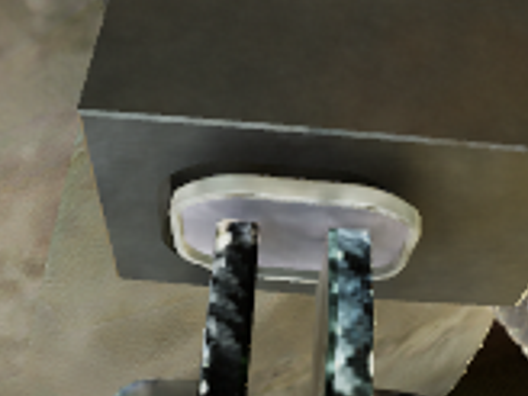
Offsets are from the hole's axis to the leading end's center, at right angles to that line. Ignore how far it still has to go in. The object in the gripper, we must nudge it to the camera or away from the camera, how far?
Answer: Away from the camera, 6 mm.
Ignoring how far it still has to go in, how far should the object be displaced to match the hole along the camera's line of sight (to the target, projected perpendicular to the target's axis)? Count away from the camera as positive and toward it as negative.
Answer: +6 mm
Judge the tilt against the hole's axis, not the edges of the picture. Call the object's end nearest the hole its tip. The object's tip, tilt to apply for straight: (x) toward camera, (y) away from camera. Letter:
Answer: y
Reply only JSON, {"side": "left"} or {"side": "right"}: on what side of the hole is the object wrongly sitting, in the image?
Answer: {"side": "right"}
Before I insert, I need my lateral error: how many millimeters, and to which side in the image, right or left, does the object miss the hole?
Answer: 3 mm, right
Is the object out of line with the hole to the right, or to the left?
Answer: right
